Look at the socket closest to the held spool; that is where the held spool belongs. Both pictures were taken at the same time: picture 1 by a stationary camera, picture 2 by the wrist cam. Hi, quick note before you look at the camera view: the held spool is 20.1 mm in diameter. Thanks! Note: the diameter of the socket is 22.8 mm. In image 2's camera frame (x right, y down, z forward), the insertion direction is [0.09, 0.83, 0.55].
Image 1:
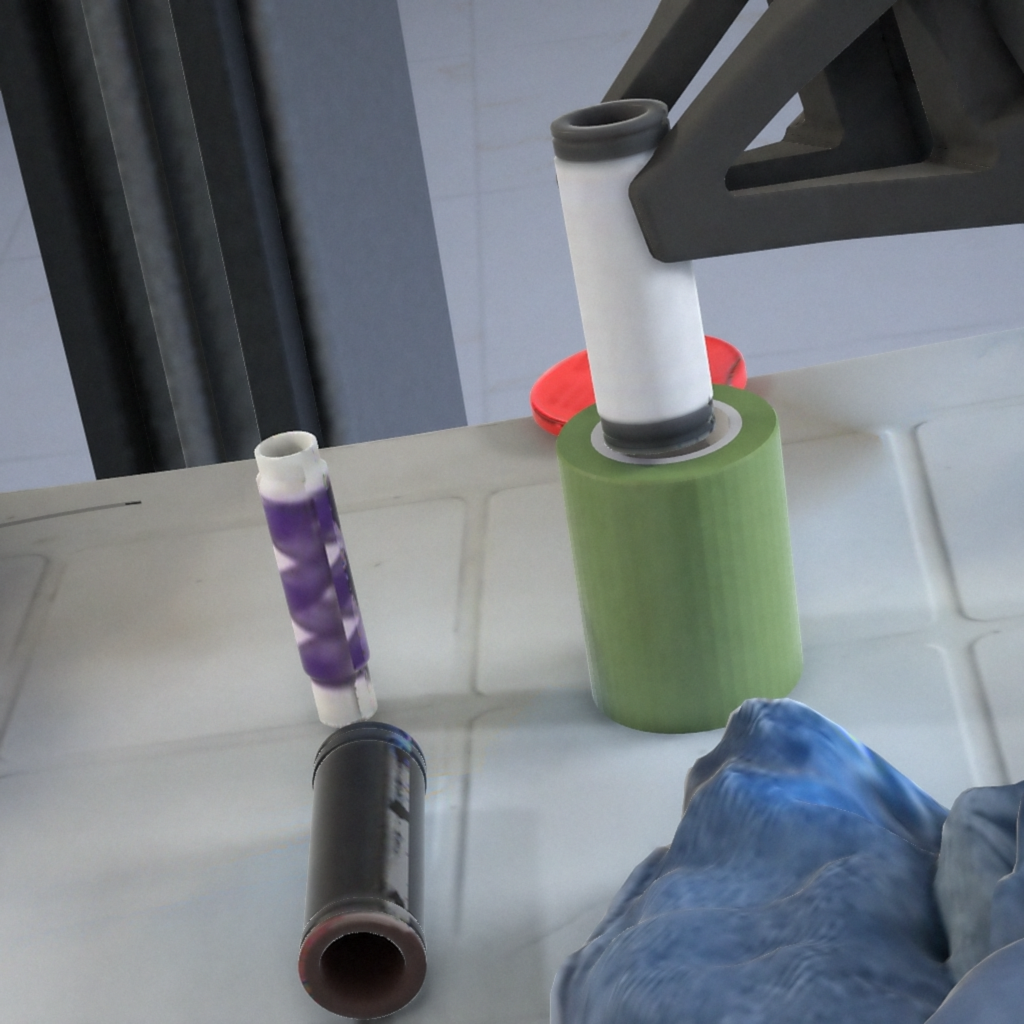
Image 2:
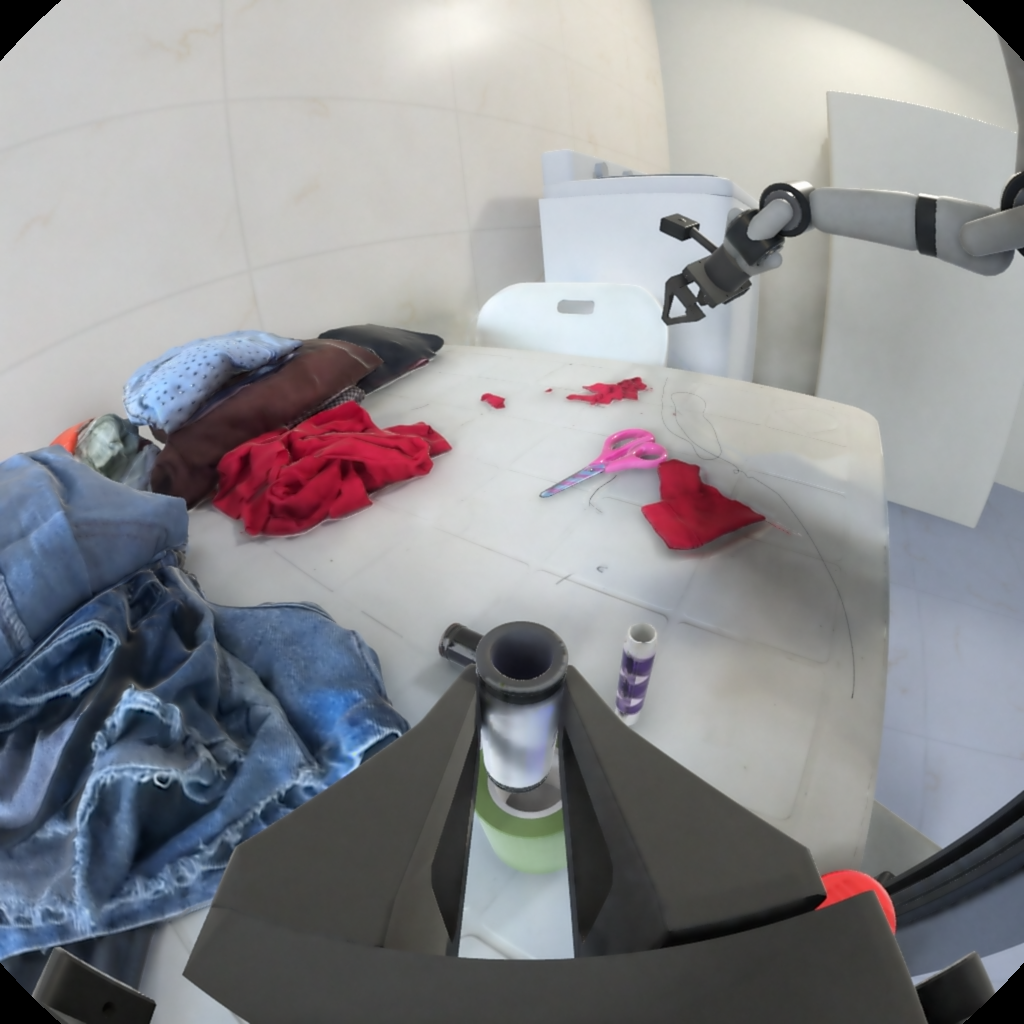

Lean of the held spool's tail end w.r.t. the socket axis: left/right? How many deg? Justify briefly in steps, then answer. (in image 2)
Bottom at (518, 765)
50 mm back along its center line: (521, 672)
If it were straight, that would be at (500, 669)
The difference has a component of 20.5 px right
At about 4.49 px/mm, that's 20.5 / 4.49 = 4.6 mm
Its tail end leans asin(4.6 / 50) = 5° that way, so its bottom points left
So: Right, 5°
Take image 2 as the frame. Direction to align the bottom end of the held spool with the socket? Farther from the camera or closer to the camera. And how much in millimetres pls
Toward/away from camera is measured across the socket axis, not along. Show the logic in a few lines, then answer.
Image 2: bottom at (518, 765), socket at (531, 778)
Image 1: bottom at (660, 433), socket at (666, 429)
Let g be the gap along the axis, d the offset away from image 2's camera, and s the offset to the right in image 2
s ≈ -3.3 mm
In image 2 it looks 4.8 mm out along the axis: 0.41 g + 0.91 d + 0.02 s = 4.8
In image 1 it looks -0.5 mm out along the axis: 0.9 g - 0.29 d + 0.32 s = -0.5
Solving: g = 2.0 mm, d = 4.4 mm
So: Closer, 4.4 mm
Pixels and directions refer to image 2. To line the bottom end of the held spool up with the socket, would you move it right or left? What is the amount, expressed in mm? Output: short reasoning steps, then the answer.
Bottom at (518, 765), socket at (531, 778)
Gap along the axis ≈ 2.0 mm
Pushed straight in, it lands at (518, 768)
Its miss has a component of 11.0 px left
Scale that way ≈ 3.29 px/mm
Offset = 11.0 / 3.29 = 3.3 mm
So: Right, 3.3 mm
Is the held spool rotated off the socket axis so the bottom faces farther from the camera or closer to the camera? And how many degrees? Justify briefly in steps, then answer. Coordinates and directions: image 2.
Bottom at (518, 765)
50 mm back along its center line: (521, 672)
If it were straight, that would be at (500, 669)
The difference has a component of 6.4 px closer to the camera
At about 3.49 px/mm, that's 6.4 / 3.49 = 1.8 mm
Its tail end leans asin(1.8 / 50) = 2° that way, so its bottom points farther from the camera
So: Farther, 2°
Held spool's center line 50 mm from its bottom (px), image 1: (614, 155)
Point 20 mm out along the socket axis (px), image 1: (653, 325)
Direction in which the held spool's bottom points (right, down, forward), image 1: [0.17, 0.91, 0.37]
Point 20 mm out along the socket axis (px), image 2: (527, 749)
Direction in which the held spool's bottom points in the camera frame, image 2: [0.00, 0.82, 0.57]
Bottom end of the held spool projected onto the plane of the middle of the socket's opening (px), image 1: (661, 443)
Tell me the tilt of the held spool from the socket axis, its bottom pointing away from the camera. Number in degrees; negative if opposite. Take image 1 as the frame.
-5
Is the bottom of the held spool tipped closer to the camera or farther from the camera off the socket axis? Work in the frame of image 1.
Closer
